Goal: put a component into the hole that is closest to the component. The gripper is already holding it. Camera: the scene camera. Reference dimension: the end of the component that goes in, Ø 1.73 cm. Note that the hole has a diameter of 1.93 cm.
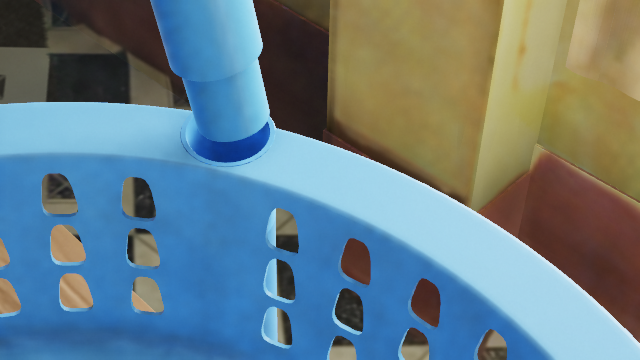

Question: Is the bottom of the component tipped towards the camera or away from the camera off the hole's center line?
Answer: Towards

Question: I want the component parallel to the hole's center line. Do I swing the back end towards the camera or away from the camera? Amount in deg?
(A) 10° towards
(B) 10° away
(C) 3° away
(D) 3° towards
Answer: A

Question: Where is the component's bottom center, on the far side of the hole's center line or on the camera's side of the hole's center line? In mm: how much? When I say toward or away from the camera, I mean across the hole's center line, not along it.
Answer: Camera's side, 2 mm

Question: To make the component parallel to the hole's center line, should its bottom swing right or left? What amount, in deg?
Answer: Left, 10°

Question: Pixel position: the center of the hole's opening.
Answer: (227,132)

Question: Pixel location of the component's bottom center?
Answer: (233,120)

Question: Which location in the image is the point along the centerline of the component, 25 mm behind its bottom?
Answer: (209,28)

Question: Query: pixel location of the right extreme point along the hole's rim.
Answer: (269,130)

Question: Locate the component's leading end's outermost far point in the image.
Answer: (233,99)

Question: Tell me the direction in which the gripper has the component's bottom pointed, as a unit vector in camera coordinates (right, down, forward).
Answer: [0.17, 0.77, 0.61]

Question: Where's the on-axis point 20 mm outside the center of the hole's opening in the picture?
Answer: (224,68)

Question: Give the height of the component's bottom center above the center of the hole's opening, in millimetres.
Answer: 5 mm

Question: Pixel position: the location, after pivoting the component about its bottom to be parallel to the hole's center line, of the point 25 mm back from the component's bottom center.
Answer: (229,37)

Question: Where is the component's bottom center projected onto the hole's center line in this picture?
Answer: (226,115)

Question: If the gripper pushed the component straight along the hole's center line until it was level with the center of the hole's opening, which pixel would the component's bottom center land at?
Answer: (234,136)

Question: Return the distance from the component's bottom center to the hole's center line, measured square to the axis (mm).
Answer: 2 mm
